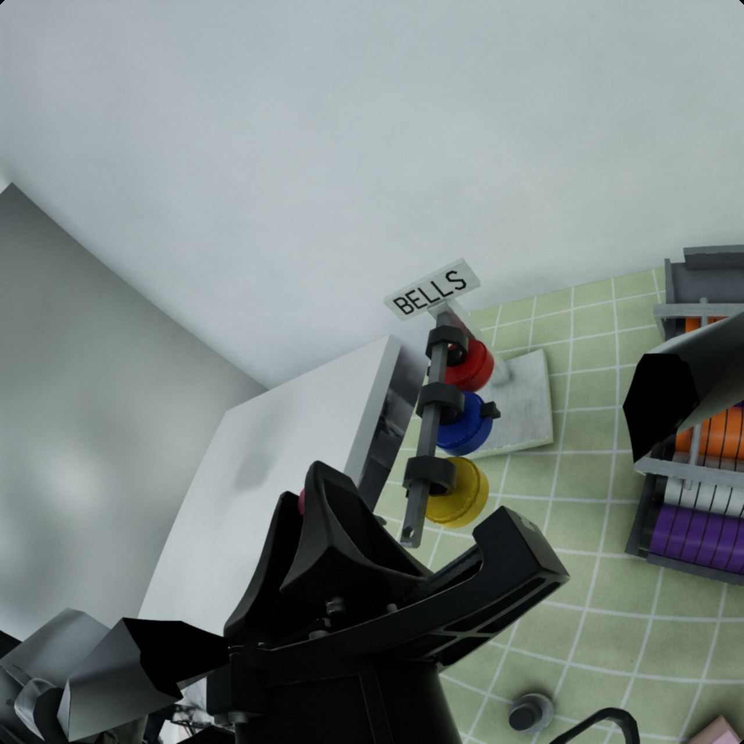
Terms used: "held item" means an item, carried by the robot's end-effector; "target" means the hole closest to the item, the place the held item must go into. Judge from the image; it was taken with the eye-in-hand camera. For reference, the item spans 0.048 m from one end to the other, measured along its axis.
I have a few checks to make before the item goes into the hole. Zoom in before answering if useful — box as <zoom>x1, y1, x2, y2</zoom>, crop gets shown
<zoom>350, 480, 450, 580</zoom>
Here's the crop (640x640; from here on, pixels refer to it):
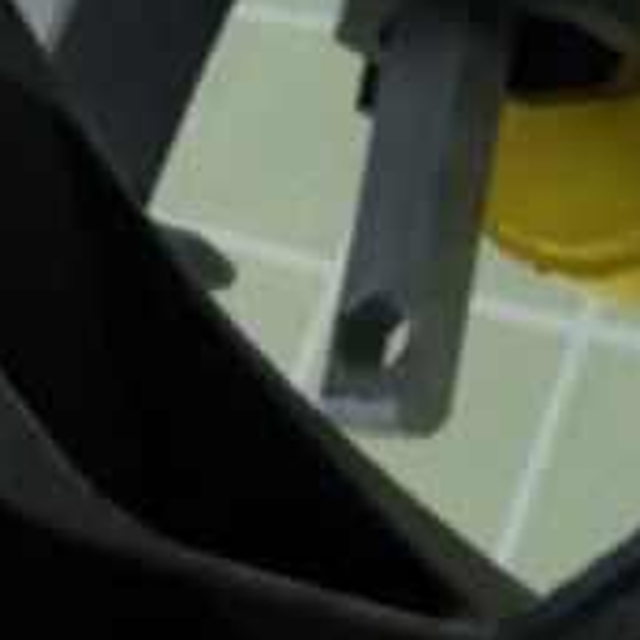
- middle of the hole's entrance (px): [371, 332]
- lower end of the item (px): [228, 276]
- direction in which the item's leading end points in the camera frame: [0.72, 0.46, 0.51]
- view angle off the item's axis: 47°
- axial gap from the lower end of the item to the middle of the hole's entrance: 0.0158 m
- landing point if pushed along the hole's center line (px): [348, 329]

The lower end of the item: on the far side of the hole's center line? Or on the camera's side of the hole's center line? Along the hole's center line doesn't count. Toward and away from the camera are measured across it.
far side
